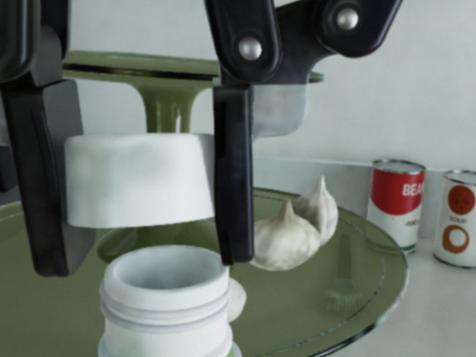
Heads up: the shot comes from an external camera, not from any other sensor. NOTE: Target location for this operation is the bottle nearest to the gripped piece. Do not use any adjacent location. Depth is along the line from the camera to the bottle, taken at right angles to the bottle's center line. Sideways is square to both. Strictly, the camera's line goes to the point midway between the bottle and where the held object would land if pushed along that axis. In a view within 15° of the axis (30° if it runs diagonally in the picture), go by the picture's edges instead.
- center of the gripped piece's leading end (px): (149, 216)
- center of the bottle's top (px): (169, 265)
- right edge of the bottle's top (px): (229, 262)
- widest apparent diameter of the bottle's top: 125 px
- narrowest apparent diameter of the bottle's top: 49 px
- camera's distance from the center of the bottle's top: 12.1 cm
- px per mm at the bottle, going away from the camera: 1.9
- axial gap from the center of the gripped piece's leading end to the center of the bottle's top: 12 mm
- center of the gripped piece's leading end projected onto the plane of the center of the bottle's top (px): (150, 270)

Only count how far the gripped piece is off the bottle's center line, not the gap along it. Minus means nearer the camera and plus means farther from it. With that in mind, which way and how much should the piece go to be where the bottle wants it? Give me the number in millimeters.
+2 mm

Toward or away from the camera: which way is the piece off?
Toward the camera

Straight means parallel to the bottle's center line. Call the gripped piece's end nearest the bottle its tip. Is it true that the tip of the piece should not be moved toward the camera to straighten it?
Yes

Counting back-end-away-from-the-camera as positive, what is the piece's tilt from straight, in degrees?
12 degrees

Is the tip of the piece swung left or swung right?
It's swung right.

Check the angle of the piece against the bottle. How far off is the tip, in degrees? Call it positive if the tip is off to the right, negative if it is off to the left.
+3°
